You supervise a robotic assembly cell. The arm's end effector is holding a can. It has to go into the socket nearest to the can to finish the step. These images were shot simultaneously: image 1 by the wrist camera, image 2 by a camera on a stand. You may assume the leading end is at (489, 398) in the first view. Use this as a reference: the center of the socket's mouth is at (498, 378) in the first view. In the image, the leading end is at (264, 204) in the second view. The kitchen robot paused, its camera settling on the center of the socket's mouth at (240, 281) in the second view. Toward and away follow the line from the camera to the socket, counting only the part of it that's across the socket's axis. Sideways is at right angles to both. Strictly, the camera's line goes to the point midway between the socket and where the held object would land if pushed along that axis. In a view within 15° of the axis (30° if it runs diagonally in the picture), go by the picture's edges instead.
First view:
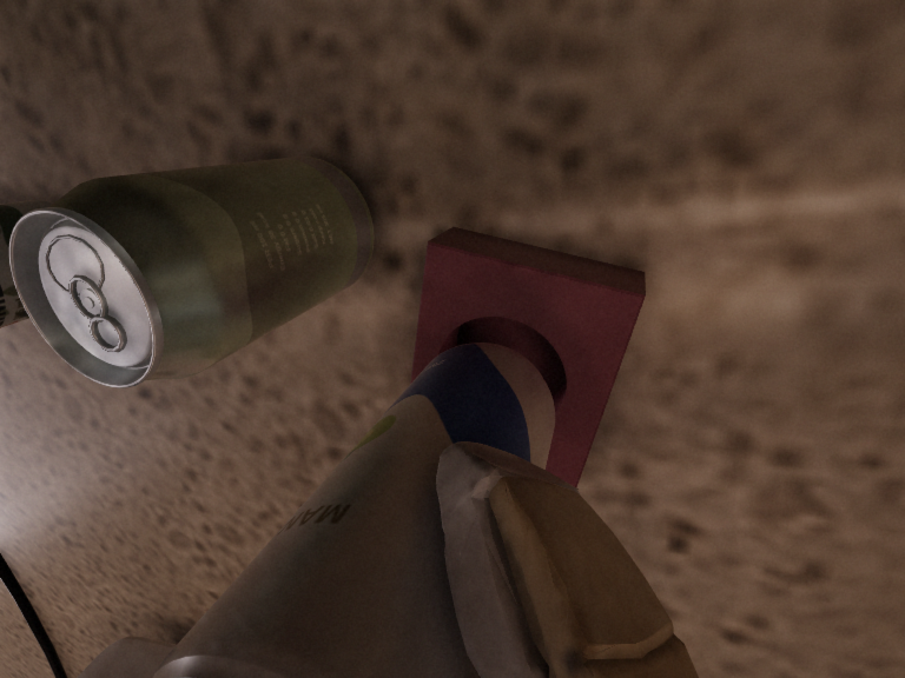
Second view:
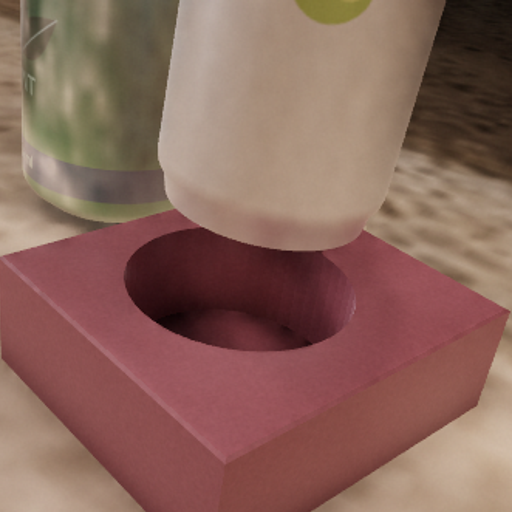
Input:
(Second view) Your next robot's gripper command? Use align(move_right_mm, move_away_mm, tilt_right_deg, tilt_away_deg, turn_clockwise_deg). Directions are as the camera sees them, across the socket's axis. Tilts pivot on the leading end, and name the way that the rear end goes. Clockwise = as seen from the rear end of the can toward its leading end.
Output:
align(-2.8, -1.4, -4, -2, 0)
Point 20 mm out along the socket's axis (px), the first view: (485, 402)
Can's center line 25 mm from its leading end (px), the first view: (471, 431)
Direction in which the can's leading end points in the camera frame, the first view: [0.30, -0.34, 0.89]
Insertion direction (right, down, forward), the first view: [0.34, -0.39, 0.85]
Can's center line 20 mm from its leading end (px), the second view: (282, 123)
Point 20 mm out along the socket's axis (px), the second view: (251, 209)
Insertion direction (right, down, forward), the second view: [-0.11, 0.85, 0.51]
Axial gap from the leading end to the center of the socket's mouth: 21 mm
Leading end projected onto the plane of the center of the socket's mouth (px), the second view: (252, 280)
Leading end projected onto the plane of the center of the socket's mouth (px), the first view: (502, 373)
